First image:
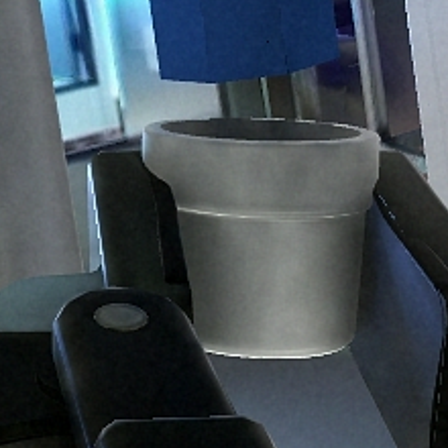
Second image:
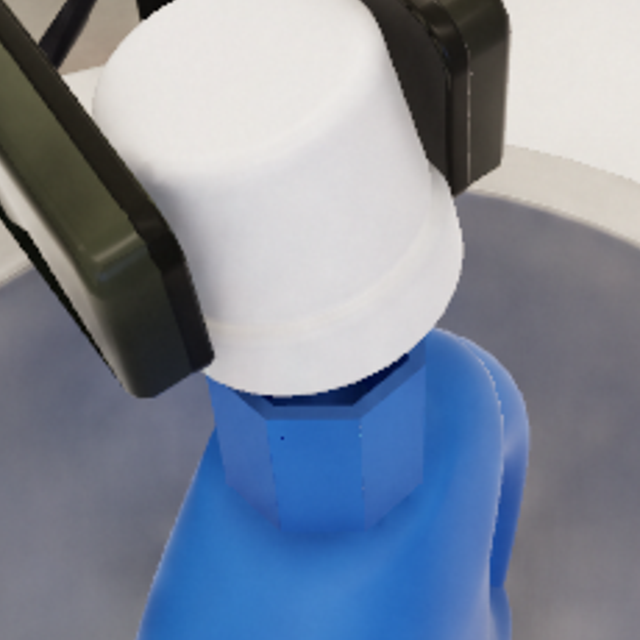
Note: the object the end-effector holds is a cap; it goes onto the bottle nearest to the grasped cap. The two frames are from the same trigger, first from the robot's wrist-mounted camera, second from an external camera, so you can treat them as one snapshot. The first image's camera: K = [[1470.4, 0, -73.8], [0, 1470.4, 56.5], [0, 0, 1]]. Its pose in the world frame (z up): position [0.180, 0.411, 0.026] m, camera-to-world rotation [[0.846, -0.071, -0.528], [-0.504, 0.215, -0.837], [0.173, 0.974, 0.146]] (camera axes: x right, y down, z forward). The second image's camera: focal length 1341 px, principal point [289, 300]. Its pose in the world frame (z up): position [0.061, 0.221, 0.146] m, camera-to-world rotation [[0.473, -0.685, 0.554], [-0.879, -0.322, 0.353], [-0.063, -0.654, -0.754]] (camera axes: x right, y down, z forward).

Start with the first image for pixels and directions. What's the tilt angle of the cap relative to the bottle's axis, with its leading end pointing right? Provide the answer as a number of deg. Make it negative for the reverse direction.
9
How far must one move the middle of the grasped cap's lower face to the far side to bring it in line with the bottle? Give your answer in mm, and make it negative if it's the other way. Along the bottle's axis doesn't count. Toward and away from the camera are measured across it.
0
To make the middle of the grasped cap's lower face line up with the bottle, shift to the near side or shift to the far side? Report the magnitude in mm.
0 mm
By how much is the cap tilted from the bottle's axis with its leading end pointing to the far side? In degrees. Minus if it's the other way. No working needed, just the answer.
7
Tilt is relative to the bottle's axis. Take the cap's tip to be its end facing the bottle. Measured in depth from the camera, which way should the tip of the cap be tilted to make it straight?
Toward the camera
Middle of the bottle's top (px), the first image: [249, 62]
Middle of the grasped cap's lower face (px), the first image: [259, 129]
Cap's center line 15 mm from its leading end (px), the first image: [255, 264]
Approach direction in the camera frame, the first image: [-0.17, -0.97, -0.15]
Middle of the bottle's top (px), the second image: [316, 329]
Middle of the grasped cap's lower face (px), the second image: [311, 271]
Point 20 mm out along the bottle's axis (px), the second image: [303, 161]
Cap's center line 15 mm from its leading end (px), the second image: [261, 143]
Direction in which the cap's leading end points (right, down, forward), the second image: [0.26, 0.62, 0.74]
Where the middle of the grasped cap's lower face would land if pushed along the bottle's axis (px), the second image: [315, 329]
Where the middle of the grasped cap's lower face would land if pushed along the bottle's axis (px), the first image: [249, 62]
